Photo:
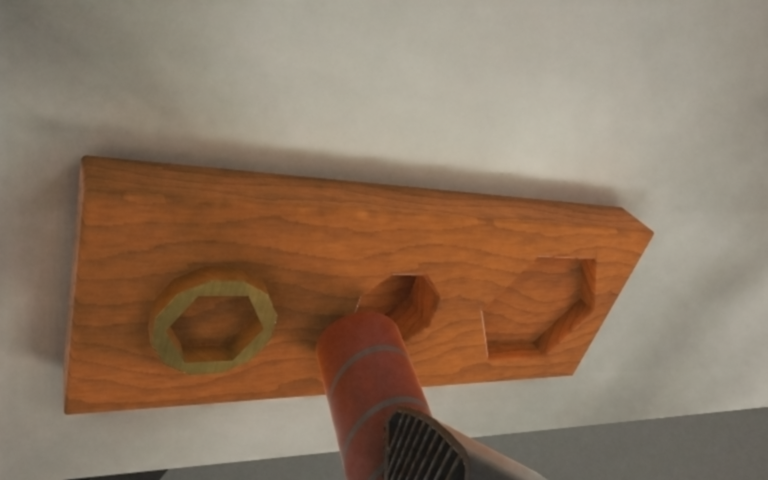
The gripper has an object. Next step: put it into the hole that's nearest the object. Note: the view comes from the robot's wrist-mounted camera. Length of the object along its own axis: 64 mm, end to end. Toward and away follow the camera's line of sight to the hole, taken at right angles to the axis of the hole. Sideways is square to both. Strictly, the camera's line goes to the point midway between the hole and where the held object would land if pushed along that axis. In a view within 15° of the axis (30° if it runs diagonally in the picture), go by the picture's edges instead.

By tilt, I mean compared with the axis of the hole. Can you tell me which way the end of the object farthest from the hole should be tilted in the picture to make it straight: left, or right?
Right
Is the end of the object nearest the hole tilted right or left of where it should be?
right
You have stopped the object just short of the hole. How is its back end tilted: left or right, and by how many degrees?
Left, 7°
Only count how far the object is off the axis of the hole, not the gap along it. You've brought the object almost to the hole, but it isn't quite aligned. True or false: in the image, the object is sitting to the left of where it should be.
True
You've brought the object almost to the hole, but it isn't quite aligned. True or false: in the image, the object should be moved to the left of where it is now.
False
